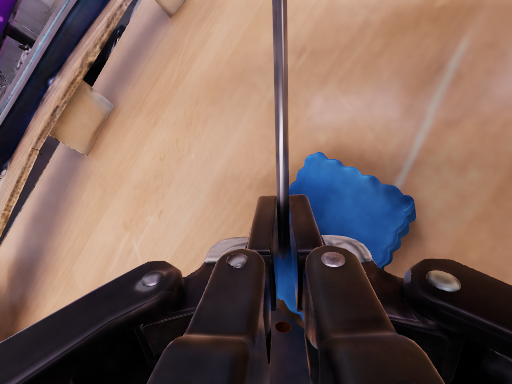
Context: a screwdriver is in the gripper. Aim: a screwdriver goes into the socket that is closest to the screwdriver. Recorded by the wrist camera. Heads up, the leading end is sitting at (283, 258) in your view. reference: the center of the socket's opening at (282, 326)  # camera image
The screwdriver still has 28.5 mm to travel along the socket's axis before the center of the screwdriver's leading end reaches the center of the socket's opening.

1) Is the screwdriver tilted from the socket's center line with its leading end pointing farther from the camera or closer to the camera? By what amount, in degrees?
5° farther
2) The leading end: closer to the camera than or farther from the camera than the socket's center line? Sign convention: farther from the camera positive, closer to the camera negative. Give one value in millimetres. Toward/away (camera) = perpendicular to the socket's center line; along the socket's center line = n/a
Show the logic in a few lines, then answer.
Leading end at (283, 258), socket at (282, 326)
Gap along the axis ≈ 28.5 mm
Pushed straight in, it lands at (282, 323)
Its miss has a component of 3.5 px farther from the camera
Scale that way ≈ 1.76 px/mm
Offset = 3.5 / 1.76 = 2.0 mm
Answer: 2.0
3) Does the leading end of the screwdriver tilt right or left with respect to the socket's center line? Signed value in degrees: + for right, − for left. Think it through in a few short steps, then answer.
Leading end at (283, 258)
50 mm back along its center line: (278, 126)
If it were straight, that would be at (286, 127)
The difference has a component of 7.5 px left
At about 2.91 px/mm, that's 7.5 / 2.91 = 2.6 mm
Its tail end leans asin(2.6 / 50) = 3° that way, so its leading end points right
Answer: 3
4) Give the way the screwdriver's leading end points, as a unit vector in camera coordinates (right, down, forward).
[0.06, 0.96, 0.26]
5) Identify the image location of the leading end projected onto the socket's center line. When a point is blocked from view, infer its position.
(284, 261)
